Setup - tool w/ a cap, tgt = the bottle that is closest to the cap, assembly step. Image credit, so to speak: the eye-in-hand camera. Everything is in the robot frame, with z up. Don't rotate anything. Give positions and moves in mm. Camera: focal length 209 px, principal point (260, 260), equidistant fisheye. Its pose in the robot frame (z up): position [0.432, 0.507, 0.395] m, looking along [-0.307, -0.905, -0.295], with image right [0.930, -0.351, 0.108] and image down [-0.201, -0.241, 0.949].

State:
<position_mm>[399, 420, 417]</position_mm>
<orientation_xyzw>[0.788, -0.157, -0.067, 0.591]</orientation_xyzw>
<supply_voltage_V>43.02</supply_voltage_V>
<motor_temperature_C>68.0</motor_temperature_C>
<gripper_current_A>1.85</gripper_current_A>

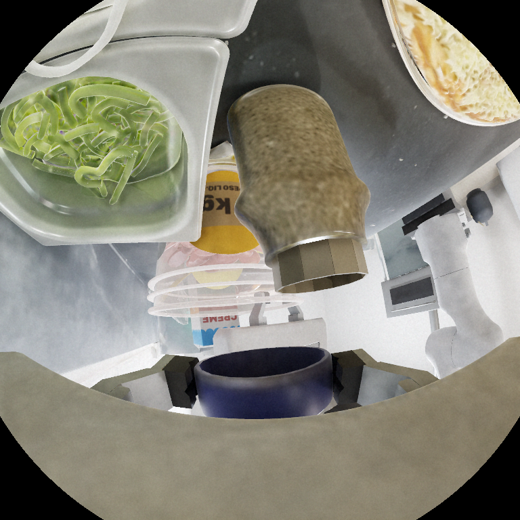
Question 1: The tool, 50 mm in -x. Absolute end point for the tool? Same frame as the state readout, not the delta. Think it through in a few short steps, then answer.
Now at [399, 420, 417]
Move by [-50, 0, 0]
x: 399 - 50 = 349
y: 420 + 0 = 420
z: 417 + 0 = 417
Answer: [349, 420, 417]
